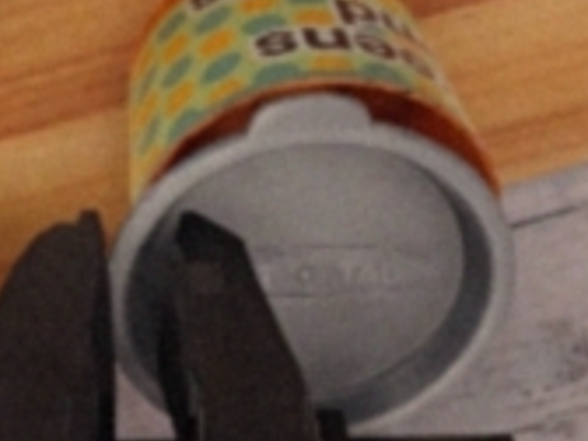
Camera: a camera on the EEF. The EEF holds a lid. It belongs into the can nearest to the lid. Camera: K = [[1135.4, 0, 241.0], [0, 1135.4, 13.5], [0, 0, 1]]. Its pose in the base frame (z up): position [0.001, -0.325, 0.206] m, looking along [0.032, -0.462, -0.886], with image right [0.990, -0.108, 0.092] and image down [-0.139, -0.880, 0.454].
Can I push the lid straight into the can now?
No. Shift the lid 3.5 mm to the right. Then guide it straight in.
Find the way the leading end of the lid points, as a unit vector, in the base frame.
[0.01, -0.01, -1.00]
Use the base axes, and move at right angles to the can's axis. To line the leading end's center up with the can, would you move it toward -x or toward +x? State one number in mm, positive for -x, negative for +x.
-3.6
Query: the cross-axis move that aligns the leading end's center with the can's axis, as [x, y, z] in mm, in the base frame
[3.6, -1.0, 0.0]
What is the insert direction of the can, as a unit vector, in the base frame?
[0.00, 0.00, -1.00]
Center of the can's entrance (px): [319, 239]
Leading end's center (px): [305, 272]
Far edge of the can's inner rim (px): [348, 368]
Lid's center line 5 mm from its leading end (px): [309, 293]
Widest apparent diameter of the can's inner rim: 359 px
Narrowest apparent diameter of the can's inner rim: 279 px
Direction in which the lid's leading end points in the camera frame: [-0.08, -0.45, 0.89]
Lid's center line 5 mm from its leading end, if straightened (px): [310, 293]
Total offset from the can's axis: 3.8 mm
